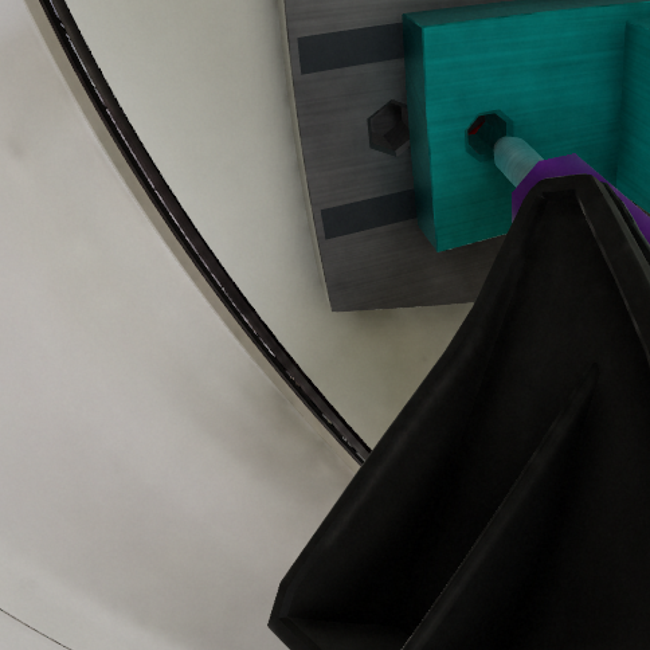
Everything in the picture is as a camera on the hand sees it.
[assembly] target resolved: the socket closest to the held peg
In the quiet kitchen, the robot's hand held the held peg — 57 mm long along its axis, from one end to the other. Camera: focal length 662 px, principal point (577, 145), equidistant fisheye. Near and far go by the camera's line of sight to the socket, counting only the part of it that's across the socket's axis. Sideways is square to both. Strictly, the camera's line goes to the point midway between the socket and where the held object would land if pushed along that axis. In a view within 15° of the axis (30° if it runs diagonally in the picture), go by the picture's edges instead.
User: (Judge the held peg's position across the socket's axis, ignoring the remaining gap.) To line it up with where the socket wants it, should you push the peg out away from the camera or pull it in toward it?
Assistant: Pull in

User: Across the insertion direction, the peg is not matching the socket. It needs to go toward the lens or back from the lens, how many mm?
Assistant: Toward the lens, 3.3 mm.

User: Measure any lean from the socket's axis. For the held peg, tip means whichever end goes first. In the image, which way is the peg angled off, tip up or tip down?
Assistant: Tip up

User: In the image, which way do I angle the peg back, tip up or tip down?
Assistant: Tip down

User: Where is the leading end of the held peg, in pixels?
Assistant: (504, 146)

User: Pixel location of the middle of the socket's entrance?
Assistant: (489, 135)

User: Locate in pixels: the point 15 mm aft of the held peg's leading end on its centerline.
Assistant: (534, 178)

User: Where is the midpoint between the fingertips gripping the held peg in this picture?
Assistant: (647, 209)

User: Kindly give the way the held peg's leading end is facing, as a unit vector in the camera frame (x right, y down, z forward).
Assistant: [-0.49, -0.41, 0.77]

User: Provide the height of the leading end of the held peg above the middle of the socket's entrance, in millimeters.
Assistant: 2.1 mm

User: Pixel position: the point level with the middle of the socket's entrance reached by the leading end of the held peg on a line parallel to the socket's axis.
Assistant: (499, 143)

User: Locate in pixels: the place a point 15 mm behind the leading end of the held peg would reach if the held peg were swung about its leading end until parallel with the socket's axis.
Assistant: (537, 174)

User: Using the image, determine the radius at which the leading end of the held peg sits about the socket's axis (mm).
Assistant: 3.3 mm
